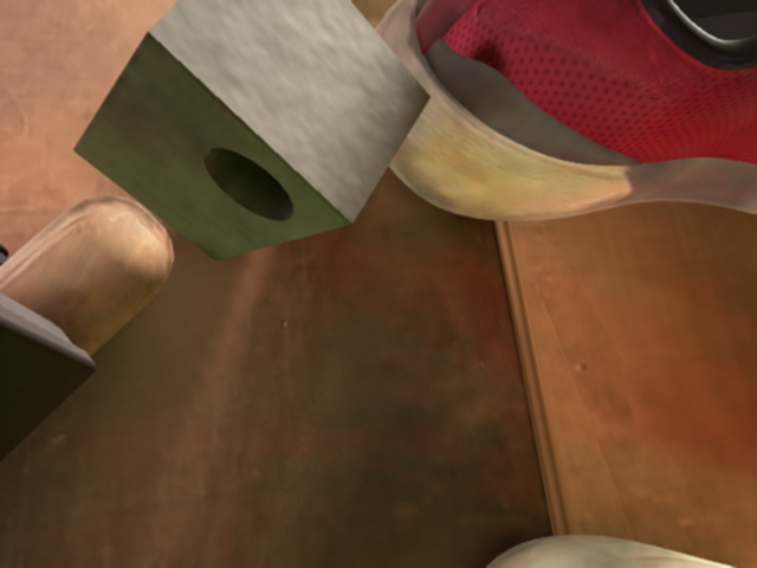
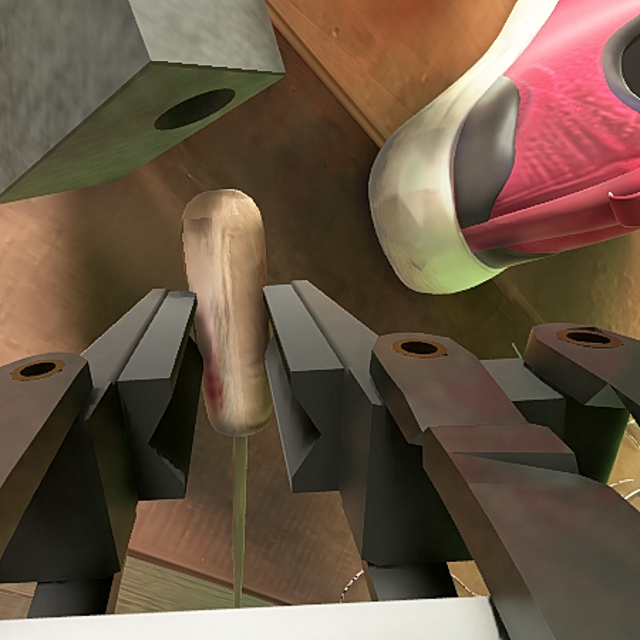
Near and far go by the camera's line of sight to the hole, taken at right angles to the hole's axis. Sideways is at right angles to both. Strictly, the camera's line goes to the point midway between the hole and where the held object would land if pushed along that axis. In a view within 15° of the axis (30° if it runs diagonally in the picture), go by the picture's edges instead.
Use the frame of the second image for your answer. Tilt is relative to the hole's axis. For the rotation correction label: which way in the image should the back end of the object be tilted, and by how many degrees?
Right, 15°

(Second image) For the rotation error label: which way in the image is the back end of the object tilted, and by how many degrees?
Left, 15°

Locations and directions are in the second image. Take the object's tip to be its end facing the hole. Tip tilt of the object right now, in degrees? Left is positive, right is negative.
-15°

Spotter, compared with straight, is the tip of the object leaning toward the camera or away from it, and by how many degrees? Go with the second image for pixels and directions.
Toward the camera, 2°

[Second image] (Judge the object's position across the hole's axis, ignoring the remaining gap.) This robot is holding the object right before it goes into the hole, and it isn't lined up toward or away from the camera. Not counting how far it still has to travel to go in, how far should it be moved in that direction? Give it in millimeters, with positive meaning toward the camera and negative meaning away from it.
-15.3 mm

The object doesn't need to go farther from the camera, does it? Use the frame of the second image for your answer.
Yes, it does.

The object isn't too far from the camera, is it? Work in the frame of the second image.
No, it isn't.

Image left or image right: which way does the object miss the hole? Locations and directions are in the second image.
Image left

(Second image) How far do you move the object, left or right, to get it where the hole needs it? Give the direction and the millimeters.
1.3 mm right
